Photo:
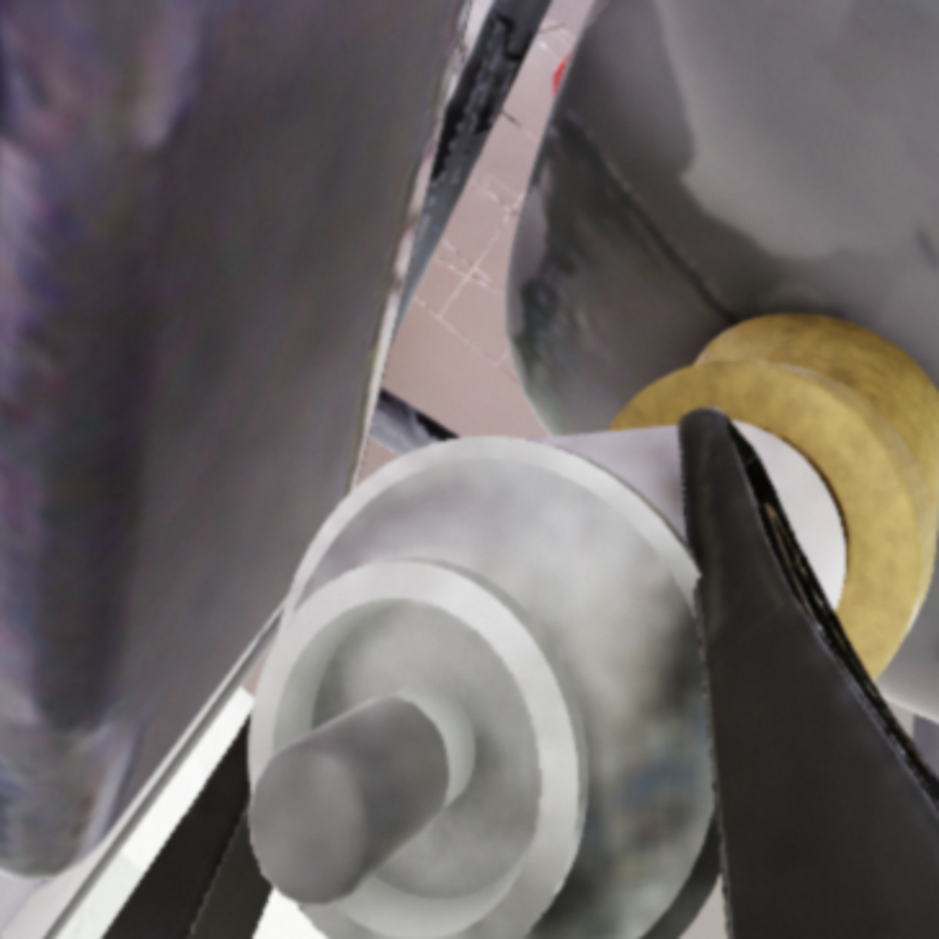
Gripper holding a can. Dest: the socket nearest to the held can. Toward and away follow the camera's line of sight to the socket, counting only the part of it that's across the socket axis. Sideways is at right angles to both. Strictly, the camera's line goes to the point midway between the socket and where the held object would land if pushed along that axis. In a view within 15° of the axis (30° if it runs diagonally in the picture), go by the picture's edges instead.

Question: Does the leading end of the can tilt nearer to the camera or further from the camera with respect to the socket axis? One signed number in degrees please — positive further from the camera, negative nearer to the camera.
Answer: 5.3

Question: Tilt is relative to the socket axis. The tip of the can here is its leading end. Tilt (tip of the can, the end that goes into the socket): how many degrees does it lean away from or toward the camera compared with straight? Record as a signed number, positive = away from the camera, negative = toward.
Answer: 5.3°

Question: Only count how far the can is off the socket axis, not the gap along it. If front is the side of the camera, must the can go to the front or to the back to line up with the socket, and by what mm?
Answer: To the back, 4 mm.

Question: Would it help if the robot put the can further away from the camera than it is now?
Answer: Yes

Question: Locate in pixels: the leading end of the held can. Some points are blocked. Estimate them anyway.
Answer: (721, 542)

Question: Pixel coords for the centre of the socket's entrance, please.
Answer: (736, 535)

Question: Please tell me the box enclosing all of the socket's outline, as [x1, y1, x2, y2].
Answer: [634, 422, 849, 654]

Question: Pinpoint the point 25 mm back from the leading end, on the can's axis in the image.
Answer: (695, 560)

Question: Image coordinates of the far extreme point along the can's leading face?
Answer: (619, 592)

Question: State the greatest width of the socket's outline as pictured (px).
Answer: 238

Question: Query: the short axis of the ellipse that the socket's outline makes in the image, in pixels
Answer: 208

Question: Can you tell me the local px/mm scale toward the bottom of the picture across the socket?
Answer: 4.5

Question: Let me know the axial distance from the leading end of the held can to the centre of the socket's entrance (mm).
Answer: 24

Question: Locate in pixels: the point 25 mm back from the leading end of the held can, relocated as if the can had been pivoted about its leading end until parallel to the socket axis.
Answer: (682, 561)

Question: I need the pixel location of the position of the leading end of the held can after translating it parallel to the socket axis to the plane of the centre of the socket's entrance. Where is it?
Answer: (751, 528)
